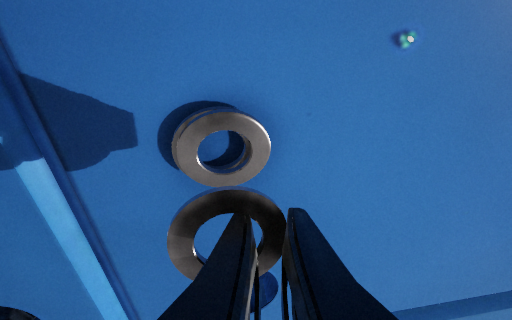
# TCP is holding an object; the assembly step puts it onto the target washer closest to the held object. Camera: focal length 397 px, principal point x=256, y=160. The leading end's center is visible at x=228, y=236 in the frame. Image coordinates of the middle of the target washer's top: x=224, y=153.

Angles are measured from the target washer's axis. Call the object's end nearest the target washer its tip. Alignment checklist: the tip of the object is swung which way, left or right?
left
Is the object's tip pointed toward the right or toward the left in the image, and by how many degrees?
Toward the left, 2°
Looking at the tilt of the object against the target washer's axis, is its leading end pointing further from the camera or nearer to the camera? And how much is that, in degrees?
10 deg further
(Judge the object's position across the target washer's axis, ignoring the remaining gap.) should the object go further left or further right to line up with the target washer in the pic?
further right
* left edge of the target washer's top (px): x=176, y=159
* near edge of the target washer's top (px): x=219, y=112
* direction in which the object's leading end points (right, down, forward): [-0.16, -0.46, 0.87]
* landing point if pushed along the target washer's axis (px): x=218, y=154
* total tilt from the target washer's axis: 11 deg
